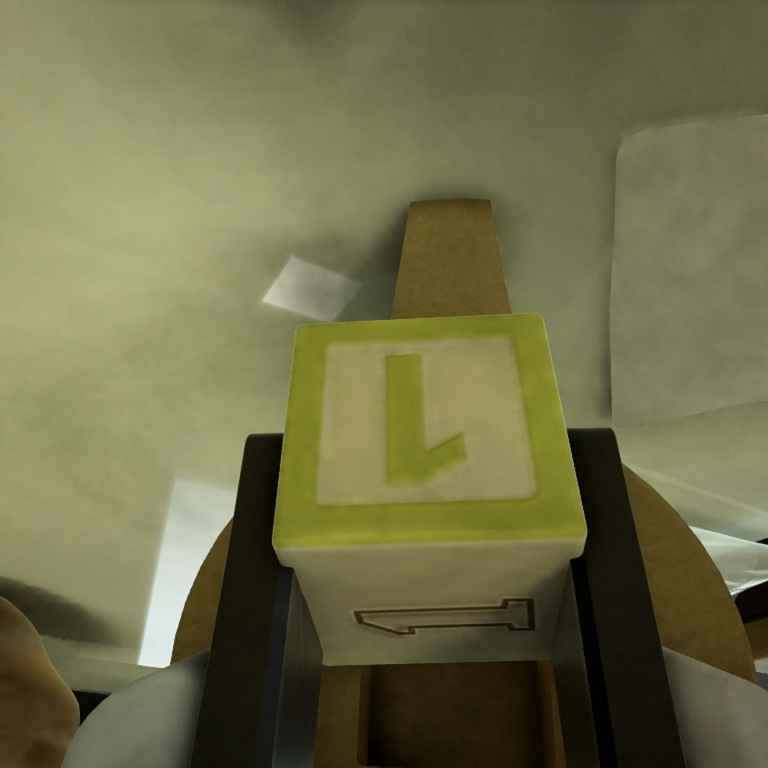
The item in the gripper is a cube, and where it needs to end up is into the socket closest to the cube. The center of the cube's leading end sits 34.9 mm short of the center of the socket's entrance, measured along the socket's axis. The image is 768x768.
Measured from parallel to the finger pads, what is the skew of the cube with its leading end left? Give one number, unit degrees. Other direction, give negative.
0
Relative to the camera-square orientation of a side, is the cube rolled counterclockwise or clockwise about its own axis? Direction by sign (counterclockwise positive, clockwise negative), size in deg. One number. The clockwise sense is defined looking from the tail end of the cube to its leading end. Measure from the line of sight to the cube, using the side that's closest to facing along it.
1
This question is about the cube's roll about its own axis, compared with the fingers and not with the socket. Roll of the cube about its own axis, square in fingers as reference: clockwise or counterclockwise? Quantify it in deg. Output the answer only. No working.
2 degrees counterclockwise
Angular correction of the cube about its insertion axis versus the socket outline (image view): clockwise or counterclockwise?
clockwise
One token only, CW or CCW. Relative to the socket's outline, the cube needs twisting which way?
CW
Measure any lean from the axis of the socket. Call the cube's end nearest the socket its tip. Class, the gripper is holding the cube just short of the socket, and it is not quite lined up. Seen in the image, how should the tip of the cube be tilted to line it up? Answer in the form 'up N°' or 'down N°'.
up 11°
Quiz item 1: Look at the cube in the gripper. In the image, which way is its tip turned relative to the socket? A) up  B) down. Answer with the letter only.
B
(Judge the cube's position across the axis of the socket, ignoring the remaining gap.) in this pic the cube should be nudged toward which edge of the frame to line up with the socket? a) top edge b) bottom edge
b
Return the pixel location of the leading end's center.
[433, 554]
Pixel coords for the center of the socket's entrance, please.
[454, 661]
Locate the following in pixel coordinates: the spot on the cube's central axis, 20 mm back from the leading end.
[430, 466]
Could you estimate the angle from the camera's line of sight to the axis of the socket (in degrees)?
11
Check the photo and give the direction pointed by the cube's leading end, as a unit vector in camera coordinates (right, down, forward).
[0.07, 0.67, 0.74]
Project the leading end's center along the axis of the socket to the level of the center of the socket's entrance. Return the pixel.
[437, 619]
